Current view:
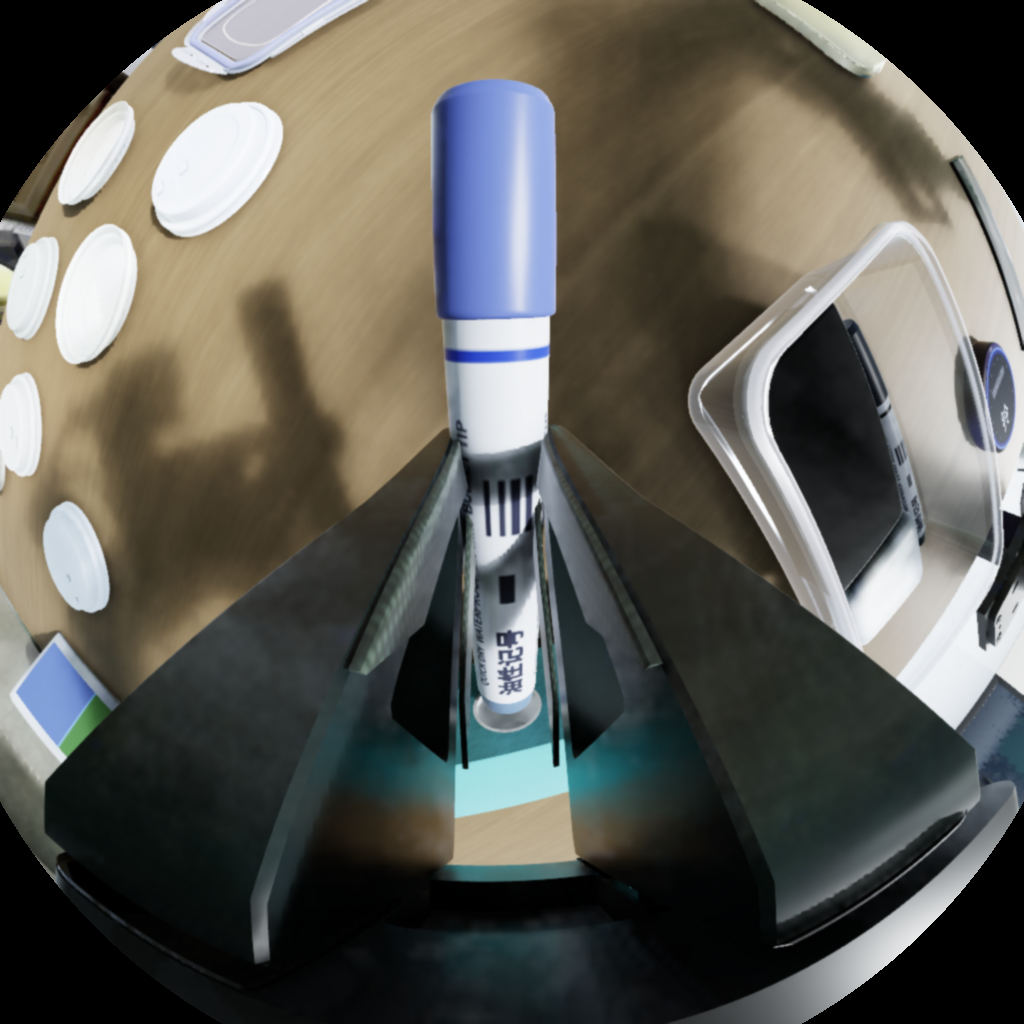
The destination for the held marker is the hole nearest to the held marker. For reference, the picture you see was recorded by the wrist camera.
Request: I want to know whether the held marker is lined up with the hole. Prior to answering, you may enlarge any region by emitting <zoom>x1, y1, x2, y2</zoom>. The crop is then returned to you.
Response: <zoom>400, 490, 670, 760</zoom>
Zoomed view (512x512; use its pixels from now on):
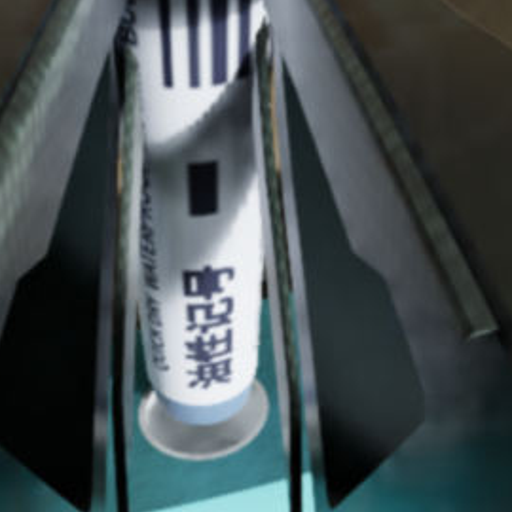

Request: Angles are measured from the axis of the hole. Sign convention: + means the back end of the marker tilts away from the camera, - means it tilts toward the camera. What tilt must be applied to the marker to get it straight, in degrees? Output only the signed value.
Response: +1.6

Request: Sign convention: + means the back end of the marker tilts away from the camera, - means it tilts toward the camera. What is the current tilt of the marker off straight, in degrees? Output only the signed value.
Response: -1.6

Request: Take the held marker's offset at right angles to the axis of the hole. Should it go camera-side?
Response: Yes.

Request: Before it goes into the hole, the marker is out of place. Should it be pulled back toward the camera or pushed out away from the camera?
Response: Pulled back

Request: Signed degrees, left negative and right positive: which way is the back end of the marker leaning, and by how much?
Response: +4.6°

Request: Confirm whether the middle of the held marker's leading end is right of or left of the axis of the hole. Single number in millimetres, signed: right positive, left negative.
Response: 0.5
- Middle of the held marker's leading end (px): (202, 391)
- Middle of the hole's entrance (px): (203, 409)
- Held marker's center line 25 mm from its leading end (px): (198, 297)
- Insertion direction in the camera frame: [0.10, 0.86, 0.51]
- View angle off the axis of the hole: 32.4 deg
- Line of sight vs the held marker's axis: 32.4 deg
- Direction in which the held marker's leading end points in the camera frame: [0.01, 0.85, 0.52]
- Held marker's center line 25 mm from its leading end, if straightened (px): (183, 296)
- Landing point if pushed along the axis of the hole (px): (203, 394)
